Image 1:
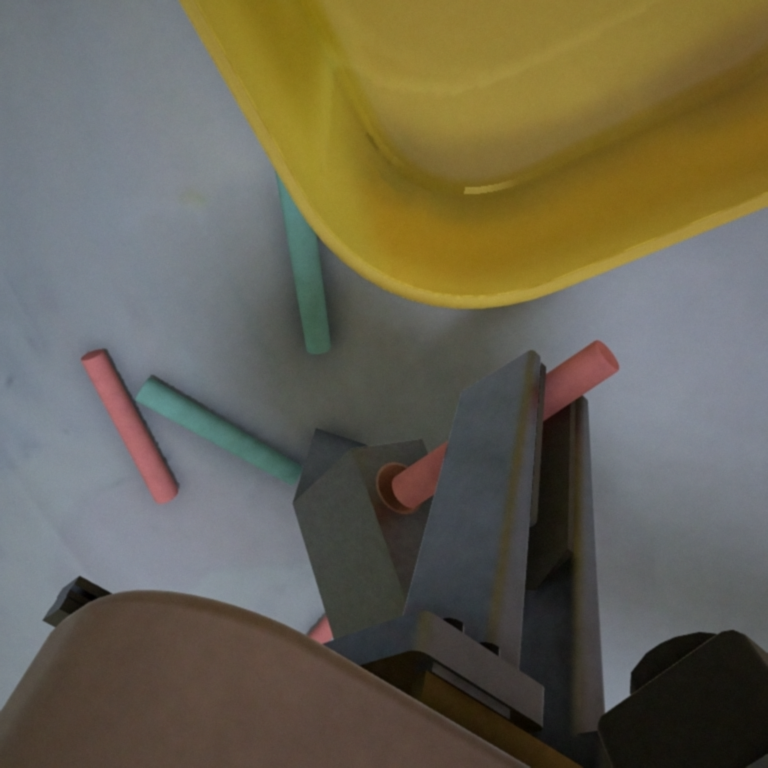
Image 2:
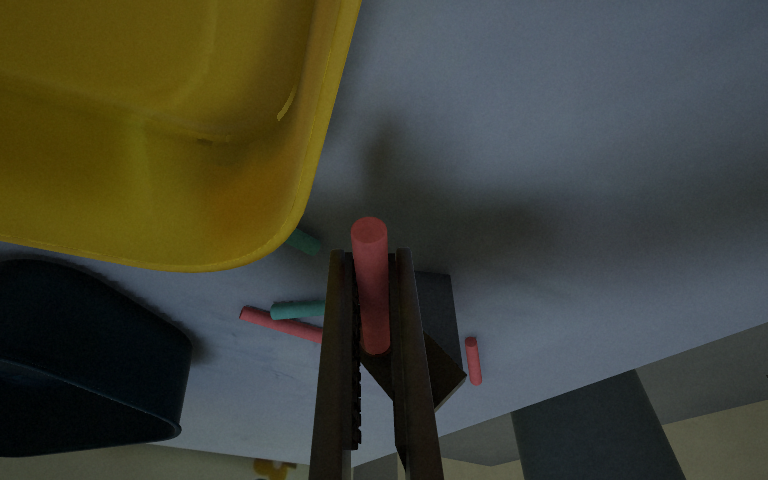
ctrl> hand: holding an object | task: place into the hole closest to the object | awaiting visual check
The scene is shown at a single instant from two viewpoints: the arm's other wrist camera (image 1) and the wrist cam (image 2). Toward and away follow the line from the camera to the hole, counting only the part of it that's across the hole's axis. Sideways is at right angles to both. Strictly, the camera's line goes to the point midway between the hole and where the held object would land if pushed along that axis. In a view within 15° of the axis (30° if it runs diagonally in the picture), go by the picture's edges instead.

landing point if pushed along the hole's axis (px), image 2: (378, 342)
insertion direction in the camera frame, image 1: [-0.49, 0.50, 0.72]
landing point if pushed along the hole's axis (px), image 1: (399, 495)
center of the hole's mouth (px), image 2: (377, 336)
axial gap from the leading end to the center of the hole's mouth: 2.9 mm
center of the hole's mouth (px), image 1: (400, 487)
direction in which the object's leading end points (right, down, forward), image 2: [0.01, 0.60, 0.80]
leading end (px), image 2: (377, 341)
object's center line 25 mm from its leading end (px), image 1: (464, 451)
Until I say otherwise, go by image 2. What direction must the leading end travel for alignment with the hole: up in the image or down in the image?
up
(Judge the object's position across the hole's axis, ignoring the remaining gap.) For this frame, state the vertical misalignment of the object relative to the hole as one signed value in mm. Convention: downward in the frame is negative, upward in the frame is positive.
-2.6 mm
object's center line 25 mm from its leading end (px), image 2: (375, 314)
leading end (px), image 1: (404, 492)
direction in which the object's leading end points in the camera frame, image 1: [-0.66, 0.54, 0.52]
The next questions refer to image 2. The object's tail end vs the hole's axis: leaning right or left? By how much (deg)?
9° right
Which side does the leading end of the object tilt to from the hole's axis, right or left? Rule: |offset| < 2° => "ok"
left
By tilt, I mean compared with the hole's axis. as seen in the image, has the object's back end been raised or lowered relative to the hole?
it's been raised.
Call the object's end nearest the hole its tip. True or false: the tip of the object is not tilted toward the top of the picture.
True
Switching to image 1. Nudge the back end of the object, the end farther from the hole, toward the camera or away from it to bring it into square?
Toward the camera
